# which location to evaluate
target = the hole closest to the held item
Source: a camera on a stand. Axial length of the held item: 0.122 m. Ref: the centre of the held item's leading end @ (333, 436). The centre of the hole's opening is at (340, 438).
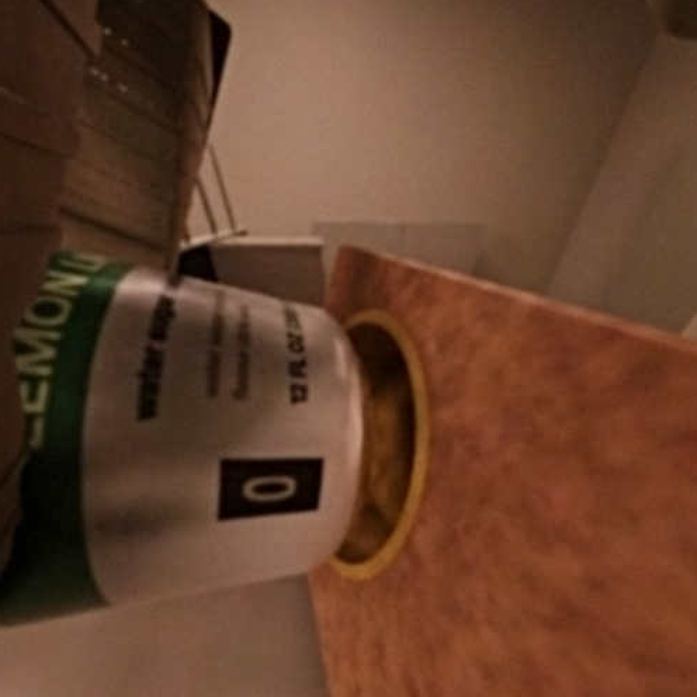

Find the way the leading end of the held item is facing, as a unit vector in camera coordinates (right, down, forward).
[0.90, 0.07, 0.44]
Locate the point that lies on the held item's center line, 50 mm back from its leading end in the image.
(104, 426)
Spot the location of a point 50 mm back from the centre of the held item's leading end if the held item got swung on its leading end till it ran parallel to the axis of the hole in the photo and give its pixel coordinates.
(103, 420)
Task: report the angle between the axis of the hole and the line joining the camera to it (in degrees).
65 degrees
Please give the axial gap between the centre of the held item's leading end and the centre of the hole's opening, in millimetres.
3.8 mm
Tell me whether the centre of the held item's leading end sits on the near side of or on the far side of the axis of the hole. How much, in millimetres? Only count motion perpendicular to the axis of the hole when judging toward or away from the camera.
Near side, 3.5 mm
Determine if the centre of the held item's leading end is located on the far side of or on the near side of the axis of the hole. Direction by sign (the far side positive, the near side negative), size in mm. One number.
-3.5
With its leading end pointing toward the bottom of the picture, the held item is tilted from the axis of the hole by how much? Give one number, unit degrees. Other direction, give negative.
-1
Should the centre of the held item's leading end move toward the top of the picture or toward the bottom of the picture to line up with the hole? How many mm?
Down, 0.2 mm
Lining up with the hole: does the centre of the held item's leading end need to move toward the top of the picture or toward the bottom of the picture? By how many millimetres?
Down, 0.2 mm
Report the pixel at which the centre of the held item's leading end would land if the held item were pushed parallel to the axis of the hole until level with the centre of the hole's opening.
(345, 437)
